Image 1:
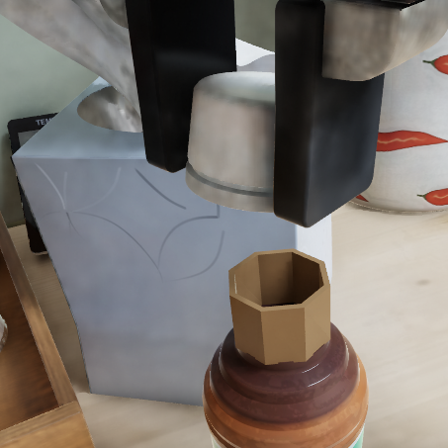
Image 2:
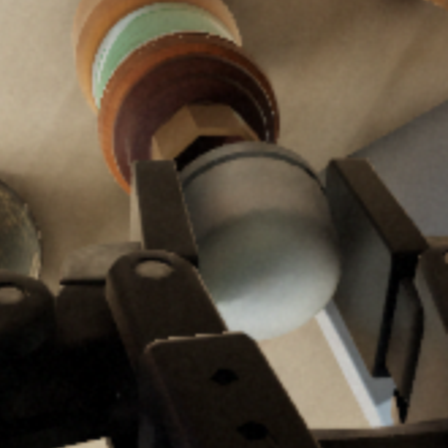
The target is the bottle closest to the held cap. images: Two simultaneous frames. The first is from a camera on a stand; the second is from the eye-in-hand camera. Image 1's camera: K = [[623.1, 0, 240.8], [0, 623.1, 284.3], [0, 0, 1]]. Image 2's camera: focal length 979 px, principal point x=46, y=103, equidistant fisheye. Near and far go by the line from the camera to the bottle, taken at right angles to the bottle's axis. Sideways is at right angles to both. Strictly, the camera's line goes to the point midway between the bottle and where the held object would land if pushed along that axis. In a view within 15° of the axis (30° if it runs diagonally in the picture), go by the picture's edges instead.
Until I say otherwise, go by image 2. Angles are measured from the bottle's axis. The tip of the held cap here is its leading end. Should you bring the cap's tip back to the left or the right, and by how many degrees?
The left, 6.5°
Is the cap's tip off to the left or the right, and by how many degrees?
The right, 6.5°
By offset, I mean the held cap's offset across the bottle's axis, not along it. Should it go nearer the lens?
No
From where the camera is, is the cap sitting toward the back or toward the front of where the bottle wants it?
front
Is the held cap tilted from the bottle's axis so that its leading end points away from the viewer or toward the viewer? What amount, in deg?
9.7° toward
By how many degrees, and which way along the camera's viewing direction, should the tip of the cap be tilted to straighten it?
9.7° away from the camera
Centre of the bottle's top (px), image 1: x=278, y=278
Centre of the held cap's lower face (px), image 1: x=259, y=183
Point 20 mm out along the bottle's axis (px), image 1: x=273, y=203
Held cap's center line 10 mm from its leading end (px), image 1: x=264, y=135
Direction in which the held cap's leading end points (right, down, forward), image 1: [-0.07, 0.87, 0.50]
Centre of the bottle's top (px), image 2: x=217, y=181
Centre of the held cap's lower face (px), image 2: x=243, y=213
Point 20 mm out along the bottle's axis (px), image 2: x=236, y=220
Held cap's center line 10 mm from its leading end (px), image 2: x=252, y=247
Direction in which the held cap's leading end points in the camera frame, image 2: [0.01, -0.47, 0.88]
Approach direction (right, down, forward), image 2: [-0.01, -0.28, 0.96]
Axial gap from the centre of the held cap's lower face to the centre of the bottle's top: 0.0266 m
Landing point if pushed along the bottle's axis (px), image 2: x=216, y=162
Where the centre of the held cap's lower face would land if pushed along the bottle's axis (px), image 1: x=267, y=287
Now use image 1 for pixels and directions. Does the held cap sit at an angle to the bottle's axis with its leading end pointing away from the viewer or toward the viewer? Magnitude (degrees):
7.8° toward
